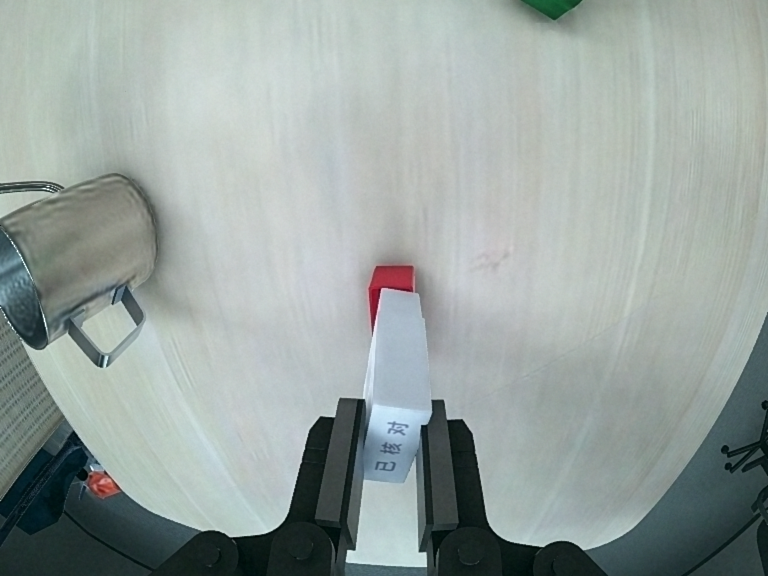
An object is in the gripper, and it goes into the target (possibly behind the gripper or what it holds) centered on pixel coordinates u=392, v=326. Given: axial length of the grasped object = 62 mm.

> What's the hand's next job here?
Swing the object's back end 3.7° to the left, pivoting on its leading end. Turn it 12.4° anticlockwise, as seen from its back end. Then guide it straight in.
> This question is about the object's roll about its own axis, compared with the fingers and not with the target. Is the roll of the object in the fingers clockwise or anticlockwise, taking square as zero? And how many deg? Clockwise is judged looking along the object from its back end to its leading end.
10.1° clockwise
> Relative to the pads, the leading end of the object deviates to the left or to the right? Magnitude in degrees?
0.8° left
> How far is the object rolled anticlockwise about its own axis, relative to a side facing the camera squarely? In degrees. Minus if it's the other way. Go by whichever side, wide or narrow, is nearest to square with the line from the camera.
-9.4
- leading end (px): (392, 327)
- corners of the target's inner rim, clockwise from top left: (370, 288), (410, 288), (411, 360), (376, 360)
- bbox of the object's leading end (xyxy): [368, 287, 419, 362]
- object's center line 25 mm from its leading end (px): (392, 365)
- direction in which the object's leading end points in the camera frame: [0.03, -0.43, 0.90]
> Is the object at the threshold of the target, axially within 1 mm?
yes
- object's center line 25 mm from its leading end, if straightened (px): (387, 365)
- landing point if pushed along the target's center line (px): (392, 326)
